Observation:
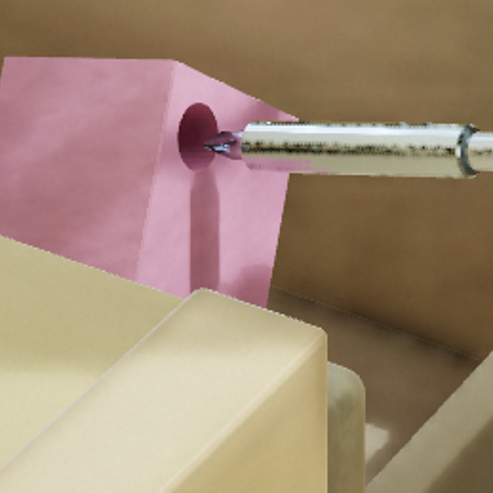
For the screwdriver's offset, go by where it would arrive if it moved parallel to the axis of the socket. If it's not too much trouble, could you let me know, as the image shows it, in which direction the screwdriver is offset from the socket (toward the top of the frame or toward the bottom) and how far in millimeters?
Toward the bottom of the frame, 1.4 mm
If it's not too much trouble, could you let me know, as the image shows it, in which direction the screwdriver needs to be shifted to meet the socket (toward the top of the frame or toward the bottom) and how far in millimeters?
Toward the top of the frame, 1.4 mm
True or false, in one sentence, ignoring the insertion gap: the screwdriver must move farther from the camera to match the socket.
False, it must not move farther from the camera.
